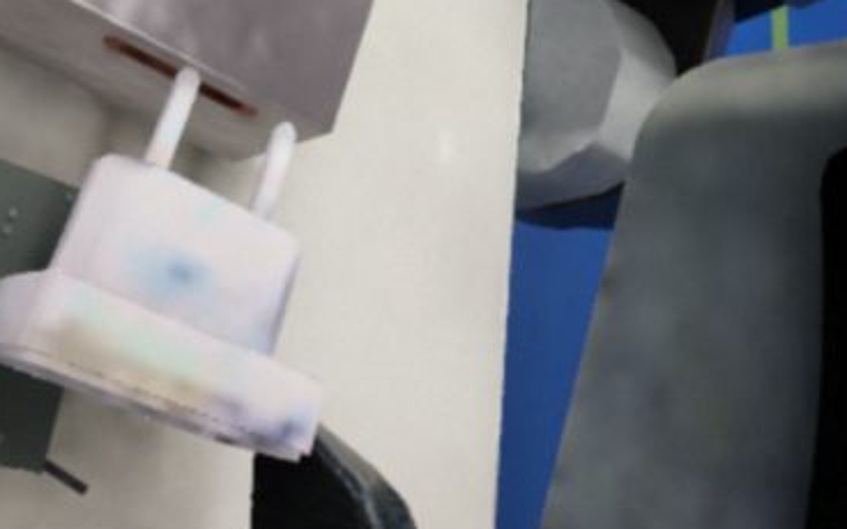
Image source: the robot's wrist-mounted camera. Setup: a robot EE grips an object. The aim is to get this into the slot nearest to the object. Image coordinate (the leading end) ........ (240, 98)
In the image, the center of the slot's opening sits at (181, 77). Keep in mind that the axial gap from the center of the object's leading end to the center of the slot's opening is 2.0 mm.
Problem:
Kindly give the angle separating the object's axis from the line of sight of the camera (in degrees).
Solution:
66
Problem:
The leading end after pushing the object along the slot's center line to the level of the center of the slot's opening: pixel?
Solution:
(244, 87)
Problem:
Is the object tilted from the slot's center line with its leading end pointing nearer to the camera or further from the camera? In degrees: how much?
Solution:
4° further
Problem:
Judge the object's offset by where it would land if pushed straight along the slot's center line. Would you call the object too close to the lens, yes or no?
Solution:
Yes
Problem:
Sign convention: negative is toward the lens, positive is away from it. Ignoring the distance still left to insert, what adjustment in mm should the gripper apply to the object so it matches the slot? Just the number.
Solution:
6.4
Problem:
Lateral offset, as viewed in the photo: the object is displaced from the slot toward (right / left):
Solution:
Right
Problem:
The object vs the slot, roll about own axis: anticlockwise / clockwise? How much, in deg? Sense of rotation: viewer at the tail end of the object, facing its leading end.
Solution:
4° clockwise
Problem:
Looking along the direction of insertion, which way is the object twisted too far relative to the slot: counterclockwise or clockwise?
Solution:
clockwise
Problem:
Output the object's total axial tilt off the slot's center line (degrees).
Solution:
4
